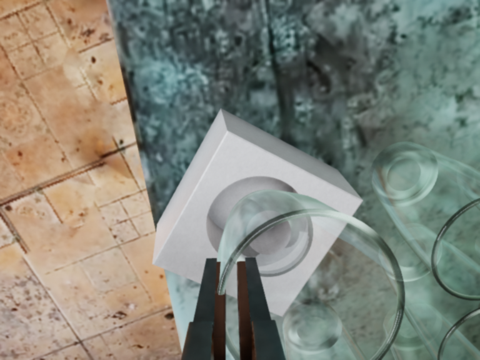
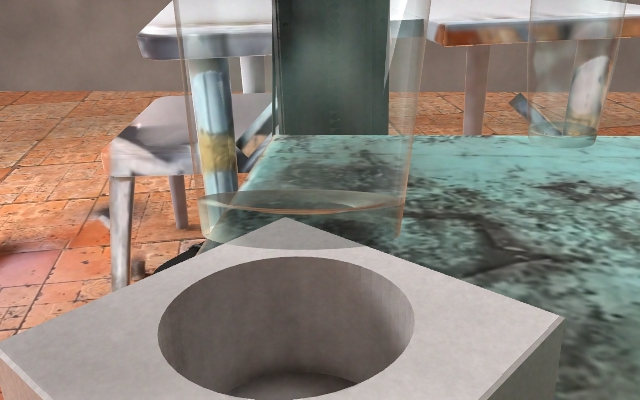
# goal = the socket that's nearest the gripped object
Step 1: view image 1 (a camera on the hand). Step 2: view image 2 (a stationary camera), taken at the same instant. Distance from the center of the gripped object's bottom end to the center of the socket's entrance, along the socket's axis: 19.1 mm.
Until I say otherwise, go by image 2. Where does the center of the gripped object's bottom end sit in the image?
[301, 231]

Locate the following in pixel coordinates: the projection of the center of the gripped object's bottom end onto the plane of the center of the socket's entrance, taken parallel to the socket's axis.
[304, 303]

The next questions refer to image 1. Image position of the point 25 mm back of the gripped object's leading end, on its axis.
[274, 241]

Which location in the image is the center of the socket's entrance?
[257, 223]

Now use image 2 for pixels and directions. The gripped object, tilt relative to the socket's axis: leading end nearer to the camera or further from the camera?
nearer

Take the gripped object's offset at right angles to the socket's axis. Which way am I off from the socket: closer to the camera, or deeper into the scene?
Deeper into the scene.

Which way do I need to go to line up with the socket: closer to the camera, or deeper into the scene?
Closer to the camera.

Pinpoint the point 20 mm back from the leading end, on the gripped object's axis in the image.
[302, 144]

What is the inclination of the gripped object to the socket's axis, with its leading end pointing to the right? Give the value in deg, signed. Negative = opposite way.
-3

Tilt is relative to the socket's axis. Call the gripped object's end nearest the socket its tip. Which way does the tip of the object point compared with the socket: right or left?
Left

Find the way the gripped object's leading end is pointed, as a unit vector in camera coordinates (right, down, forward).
[-0.02, 0.99, 0.11]

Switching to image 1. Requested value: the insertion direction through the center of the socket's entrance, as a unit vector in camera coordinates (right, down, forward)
[-0.11, -0.38, 0.92]

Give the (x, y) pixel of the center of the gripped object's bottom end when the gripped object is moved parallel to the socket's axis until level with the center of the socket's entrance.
[261, 214]

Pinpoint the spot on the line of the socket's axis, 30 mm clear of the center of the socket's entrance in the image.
[265, 249]

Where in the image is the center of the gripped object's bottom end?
[267, 230]

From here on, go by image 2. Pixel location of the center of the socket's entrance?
[287, 314]

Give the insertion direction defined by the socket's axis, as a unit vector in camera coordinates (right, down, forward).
[0.03, 0.93, 0.37]

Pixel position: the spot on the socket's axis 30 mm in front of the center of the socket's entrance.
[280, 196]
